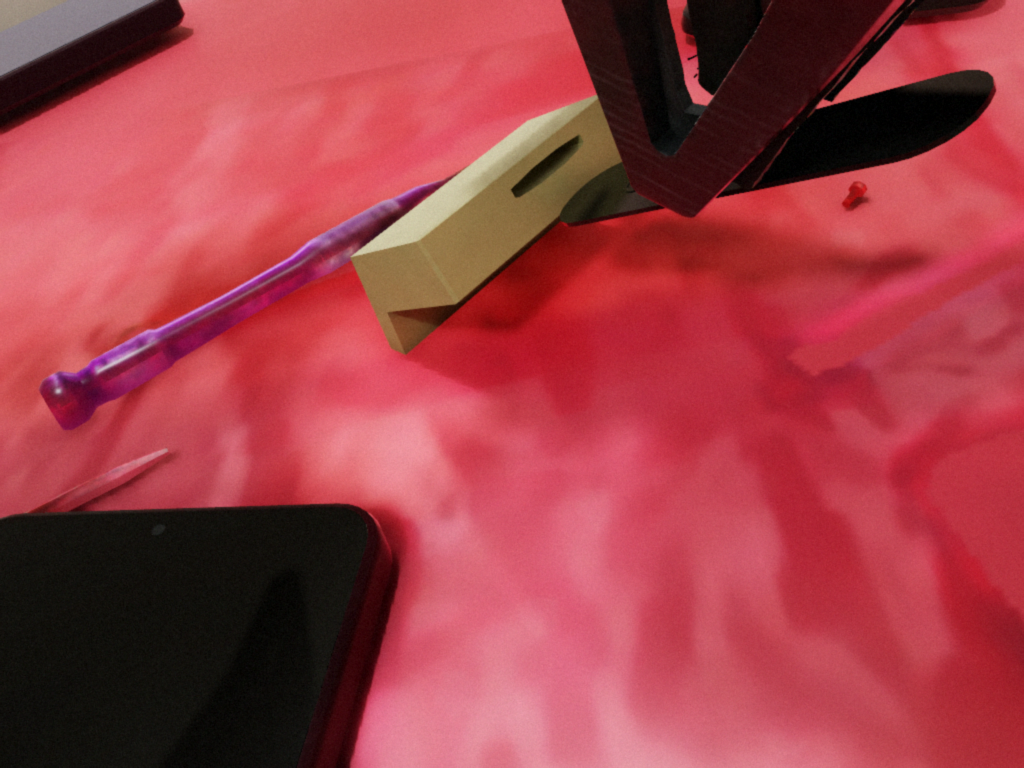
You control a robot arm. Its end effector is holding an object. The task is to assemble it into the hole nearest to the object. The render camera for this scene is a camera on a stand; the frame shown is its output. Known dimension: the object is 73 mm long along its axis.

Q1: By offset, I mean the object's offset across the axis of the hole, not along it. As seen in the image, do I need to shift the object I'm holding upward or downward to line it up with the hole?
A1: upward

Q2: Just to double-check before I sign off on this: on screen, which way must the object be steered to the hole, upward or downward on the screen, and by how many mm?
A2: Upward, 7 mm

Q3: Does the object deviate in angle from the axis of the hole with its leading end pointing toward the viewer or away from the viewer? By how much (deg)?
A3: toward, 1 degree

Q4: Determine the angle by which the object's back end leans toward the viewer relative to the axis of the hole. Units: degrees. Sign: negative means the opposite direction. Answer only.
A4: -1

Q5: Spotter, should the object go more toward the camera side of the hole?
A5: Yes

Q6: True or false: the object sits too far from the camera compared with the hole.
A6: True

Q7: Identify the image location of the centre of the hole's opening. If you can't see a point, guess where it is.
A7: (548, 166)

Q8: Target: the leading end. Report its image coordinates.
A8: (573, 199)

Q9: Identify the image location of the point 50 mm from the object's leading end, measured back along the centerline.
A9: (815, 142)

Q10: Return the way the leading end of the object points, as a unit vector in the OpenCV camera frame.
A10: [-0.59, -0.01, 0.81]

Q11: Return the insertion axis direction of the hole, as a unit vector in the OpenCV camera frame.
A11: [-0.57, -0.01, 0.82]

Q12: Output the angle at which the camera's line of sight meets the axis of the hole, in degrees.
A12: 39 degrees

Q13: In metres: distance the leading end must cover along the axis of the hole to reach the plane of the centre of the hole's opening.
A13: 0.002 m

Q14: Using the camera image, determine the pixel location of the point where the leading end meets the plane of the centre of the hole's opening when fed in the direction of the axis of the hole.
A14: (565, 201)

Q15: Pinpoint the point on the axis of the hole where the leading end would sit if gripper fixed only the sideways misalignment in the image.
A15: (556, 163)
